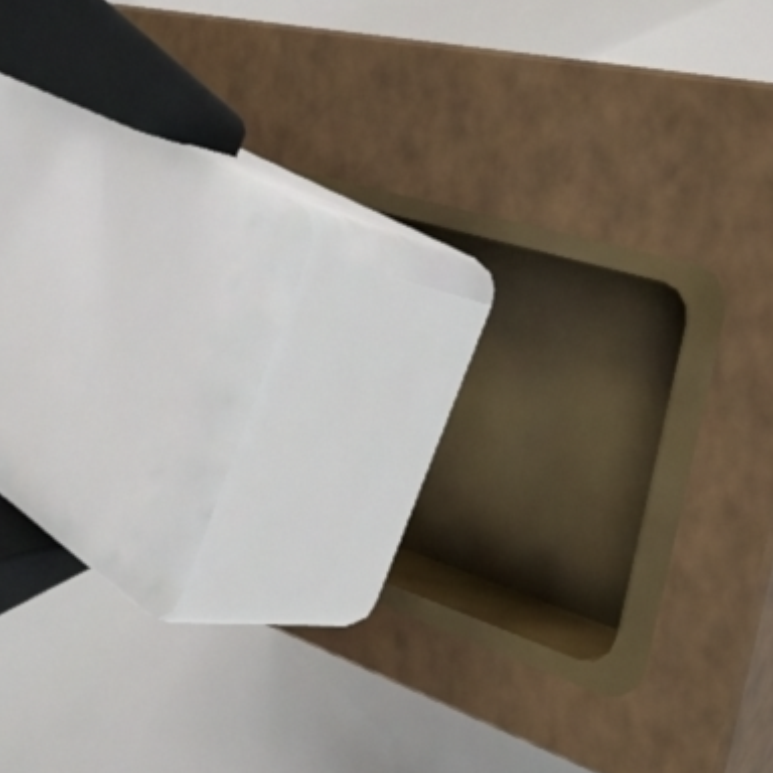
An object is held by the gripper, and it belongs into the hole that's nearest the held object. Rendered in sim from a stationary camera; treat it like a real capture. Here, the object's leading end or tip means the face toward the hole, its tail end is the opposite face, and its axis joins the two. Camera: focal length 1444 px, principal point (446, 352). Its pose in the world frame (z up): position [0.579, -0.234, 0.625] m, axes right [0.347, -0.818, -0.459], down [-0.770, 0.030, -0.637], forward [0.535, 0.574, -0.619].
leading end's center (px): (249, 342)
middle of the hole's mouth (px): (405, 399)
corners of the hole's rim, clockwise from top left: (240, 178), (697, 274), (608, 672), (178, 499)
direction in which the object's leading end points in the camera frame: [0.63, 0.16, 0.76]
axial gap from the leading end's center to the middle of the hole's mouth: 14.3 mm
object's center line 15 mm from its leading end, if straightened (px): (129, 333)
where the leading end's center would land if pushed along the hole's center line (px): (345, 349)
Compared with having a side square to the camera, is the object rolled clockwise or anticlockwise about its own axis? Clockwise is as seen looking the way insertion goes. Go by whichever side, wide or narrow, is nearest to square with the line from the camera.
clockwise
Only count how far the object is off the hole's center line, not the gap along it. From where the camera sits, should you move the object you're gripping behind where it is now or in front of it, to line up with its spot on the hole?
In front
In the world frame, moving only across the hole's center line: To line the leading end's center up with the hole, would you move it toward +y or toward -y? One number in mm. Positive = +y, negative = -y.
-7.7
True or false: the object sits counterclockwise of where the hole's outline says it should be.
False.
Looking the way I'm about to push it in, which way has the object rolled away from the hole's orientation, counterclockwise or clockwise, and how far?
Clockwise, 8°.
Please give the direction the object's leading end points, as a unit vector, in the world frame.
[0.51, -0.07, -0.86]
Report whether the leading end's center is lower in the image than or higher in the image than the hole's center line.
higher
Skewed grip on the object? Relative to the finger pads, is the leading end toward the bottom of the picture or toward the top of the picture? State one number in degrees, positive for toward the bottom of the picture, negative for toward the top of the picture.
0
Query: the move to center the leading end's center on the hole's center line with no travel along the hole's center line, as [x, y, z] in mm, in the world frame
[-4.2, -7.7, -3.2]
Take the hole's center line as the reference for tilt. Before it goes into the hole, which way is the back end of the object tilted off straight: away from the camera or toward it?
The back end is tilted 5° away from the camera.
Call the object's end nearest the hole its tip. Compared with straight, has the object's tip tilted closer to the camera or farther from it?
Closer to the camera.
